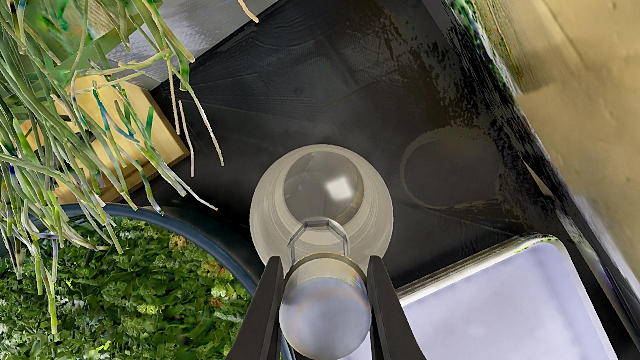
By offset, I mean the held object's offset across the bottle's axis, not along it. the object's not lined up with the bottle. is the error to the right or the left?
to the right
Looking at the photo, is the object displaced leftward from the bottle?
No
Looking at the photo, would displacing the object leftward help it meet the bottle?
Yes
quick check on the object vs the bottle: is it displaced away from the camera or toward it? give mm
away from the camera, 11.2 mm
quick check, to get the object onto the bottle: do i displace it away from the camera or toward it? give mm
toward the camera, 11.2 mm
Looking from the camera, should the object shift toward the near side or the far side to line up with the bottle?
Near side
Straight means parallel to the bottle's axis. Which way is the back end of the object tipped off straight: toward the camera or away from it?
The back end is tipped away from the camera.
